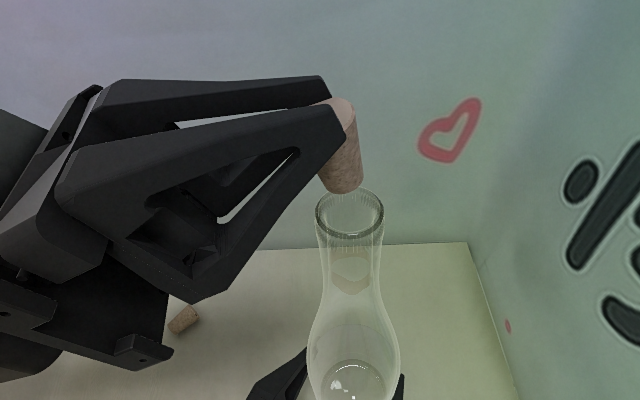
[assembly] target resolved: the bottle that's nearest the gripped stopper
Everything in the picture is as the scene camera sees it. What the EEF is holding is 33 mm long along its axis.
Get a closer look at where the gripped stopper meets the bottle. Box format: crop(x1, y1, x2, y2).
crop(270, 130, 410, 270)
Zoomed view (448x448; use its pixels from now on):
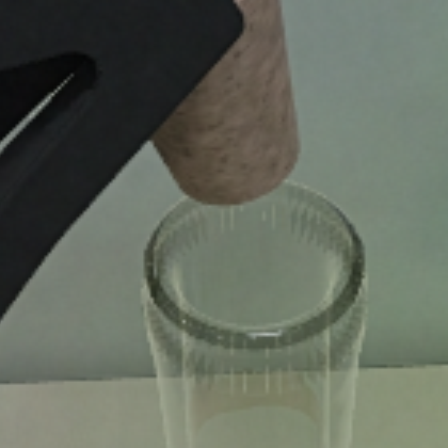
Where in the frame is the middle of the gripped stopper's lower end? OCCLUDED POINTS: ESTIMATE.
(236, 158)
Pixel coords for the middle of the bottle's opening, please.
(253, 252)
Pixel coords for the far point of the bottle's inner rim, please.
(250, 188)
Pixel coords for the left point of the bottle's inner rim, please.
(165, 256)
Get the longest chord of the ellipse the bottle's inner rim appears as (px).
176 px
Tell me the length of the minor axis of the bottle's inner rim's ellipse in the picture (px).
133 px
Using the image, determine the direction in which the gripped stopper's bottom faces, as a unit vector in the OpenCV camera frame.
[0.28, 0.60, 0.75]
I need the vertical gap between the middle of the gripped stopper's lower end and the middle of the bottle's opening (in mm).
5.0 mm
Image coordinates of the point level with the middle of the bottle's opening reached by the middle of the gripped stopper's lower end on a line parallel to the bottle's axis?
(237, 185)
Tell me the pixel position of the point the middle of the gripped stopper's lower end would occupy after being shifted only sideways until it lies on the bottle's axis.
(252, 226)
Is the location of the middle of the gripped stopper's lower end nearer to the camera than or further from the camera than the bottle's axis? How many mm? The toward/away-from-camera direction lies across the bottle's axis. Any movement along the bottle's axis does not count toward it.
further, 11.6 mm
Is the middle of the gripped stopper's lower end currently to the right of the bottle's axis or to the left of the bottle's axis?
left
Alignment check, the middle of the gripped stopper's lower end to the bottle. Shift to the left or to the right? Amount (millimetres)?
right, 1.7 mm
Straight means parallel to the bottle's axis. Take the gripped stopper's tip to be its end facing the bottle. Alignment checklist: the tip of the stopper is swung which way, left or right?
right
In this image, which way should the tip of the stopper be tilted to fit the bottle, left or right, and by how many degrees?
Left, 11 degrees
